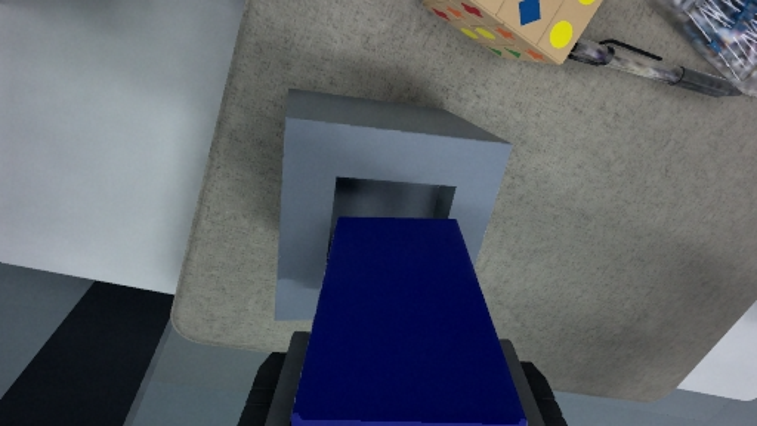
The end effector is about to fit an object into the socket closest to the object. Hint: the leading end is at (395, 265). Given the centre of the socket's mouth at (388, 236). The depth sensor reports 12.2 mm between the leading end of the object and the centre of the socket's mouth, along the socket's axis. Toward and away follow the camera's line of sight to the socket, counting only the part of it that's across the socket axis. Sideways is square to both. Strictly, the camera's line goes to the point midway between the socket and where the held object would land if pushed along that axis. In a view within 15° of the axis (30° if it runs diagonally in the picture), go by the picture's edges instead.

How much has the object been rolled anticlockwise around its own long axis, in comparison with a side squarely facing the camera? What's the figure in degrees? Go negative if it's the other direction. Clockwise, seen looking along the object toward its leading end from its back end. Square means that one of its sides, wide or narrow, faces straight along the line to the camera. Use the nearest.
-4

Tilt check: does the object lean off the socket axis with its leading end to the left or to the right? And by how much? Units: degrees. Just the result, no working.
12° right

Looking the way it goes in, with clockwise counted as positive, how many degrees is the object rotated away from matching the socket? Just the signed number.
-9

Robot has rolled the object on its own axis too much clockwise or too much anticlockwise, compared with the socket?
anticlockwise

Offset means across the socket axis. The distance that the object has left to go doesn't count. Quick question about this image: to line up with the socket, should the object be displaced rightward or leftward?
It should be displaced rightward.

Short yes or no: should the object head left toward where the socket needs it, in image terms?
No

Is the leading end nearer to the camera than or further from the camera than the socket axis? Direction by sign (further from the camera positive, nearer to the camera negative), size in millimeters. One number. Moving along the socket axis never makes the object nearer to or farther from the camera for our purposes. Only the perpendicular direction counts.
5.9

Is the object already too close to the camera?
No

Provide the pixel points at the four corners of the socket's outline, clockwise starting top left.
(335, 176), (457, 185), (430, 285), (323, 285)

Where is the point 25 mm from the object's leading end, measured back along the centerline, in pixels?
(396, 309)

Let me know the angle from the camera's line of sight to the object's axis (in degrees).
36

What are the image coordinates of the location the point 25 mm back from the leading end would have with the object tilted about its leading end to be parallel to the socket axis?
(413, 306)

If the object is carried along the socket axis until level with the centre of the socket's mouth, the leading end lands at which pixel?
(388, 249)
